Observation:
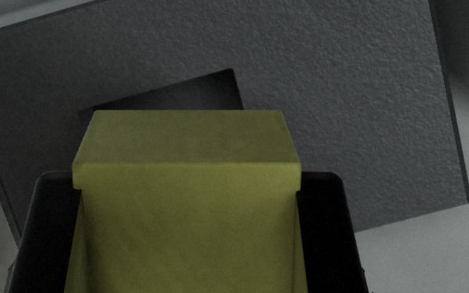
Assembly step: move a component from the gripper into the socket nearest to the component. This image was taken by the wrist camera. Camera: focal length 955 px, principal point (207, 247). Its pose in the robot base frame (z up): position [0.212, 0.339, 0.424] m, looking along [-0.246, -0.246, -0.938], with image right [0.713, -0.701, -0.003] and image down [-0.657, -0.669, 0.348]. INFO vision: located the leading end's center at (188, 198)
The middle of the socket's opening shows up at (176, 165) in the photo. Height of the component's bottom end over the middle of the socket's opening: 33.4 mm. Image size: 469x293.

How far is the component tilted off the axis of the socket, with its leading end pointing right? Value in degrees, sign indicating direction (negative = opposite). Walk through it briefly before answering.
Leading end at (188, 198)
20 mm back along its center line: (187, 242)
If it were straight, that would be at (186, 239)
The difference has a component of 1.9 px right
At about 6.9 px/mm, that's 1.9 / 6.9 = 0.3 mm
Its back end leans asin(0.3 / 20) = 1° that way, so its leading end points left
Answer: -1

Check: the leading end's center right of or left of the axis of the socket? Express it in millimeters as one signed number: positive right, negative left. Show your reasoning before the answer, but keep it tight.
Leading end at (188, 198), socket at (176, 165)
Gap along the axis ≈ 33.4 mm
Pushed straight in, it lands at (192, 147)
Its miss has a component of 14.0 px right
Scale that way ≈ 5.05 px/mm
Offset = 14.0 / 5.05 = 2.8 mm
Answer: 2.8

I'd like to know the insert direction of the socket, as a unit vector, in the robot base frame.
[0.00, 0.00, -1.00]

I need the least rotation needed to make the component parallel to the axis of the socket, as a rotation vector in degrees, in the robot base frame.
[-1, 0, 0]

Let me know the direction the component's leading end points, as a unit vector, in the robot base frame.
[0.01, 0.03, -1.00]

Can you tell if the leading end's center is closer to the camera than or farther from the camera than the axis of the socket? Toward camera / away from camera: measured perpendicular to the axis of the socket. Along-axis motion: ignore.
closer

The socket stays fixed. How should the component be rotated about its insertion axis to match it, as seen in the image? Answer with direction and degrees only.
counterclockwise 16 degrees

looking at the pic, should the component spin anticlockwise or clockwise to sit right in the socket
anticlockwise

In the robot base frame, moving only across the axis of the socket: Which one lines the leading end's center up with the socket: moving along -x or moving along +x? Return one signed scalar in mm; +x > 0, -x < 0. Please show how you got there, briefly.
Move right ≈ -2.8 mm, along [0.64, -0.77, 0.00]
Move farther from the camera ≈ 3.9 mm, along [-0.77, -0.64, 0.00]
x: -2.8 × 0.64 + 3.9 × -0.77 = -4.8 mm
Answer: -4.8
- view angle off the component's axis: 19 deg
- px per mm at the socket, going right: 5.0
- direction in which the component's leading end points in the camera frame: [-0.01, -0.37, 0.93]
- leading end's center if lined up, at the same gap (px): (170, 218)
